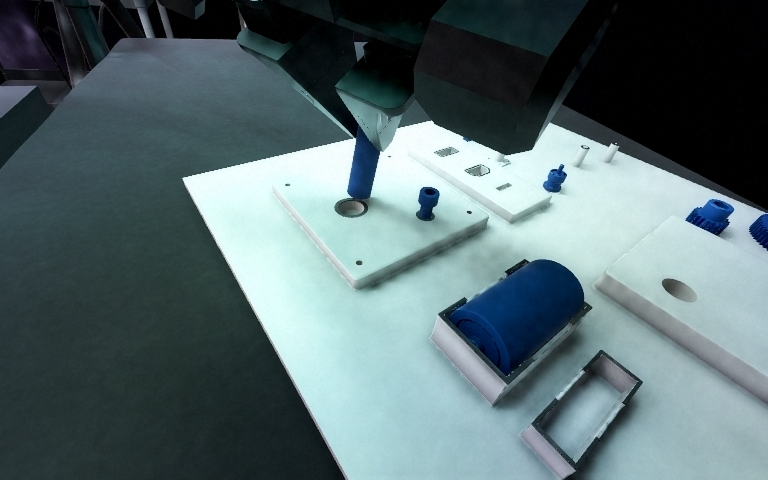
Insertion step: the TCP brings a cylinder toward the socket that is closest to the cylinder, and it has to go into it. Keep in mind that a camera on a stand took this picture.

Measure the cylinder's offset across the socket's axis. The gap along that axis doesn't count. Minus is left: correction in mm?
-5 mm
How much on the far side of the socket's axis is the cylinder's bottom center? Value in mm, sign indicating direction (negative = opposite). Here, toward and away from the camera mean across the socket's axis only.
10
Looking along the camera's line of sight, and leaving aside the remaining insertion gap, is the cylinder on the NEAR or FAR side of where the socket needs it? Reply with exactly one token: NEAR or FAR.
FAR
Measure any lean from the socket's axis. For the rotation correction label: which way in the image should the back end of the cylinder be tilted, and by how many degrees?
Left, 8°
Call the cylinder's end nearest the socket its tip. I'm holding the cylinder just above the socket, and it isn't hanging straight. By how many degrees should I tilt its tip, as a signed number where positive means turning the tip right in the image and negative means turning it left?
8°
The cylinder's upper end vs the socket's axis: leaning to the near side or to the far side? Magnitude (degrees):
Far side, 2 deg
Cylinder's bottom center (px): x=358, y=193
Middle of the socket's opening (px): x=351, y=207
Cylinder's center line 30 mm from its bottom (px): x=367, y=152
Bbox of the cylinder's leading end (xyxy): [346, 187, 370, 200]
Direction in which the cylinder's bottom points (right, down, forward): [-0.22, 0.76, 0.61]
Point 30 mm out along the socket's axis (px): x=352, y=167
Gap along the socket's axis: 5 mm
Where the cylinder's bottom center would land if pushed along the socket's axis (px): x=358, y=199
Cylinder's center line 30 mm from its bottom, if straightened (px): x=360, y=152
